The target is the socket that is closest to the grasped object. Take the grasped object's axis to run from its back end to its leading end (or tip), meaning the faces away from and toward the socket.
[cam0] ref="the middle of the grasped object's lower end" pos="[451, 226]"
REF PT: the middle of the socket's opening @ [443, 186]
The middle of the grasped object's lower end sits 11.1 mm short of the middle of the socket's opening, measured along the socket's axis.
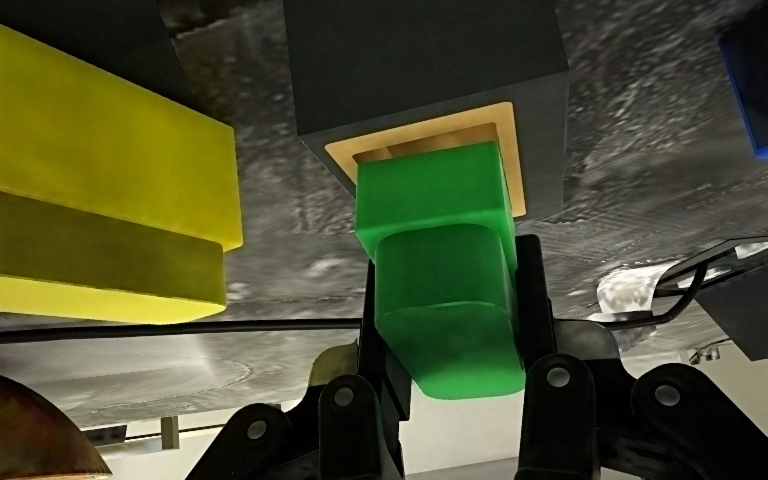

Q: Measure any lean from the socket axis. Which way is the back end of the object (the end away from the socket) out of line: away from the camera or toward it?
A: Toward it
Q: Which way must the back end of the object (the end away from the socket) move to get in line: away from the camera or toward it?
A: Away from the camera
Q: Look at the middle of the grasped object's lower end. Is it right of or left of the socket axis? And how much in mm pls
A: 0 mm
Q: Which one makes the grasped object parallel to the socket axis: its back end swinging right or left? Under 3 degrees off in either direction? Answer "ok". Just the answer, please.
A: right
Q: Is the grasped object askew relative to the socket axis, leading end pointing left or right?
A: right
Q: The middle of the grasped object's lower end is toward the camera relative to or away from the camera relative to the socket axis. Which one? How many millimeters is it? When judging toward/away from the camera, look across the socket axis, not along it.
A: 0 mm
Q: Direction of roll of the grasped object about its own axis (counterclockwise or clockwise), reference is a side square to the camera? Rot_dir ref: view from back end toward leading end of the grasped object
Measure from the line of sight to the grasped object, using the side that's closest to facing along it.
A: counterclockwise
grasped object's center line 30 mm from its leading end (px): [457, 336]
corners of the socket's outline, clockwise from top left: [350, 154], [495, 121], [512, 209], [409, 231]
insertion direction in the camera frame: [-0.14, -0.95, 0.29]
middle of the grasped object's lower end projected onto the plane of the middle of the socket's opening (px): [444, 186]
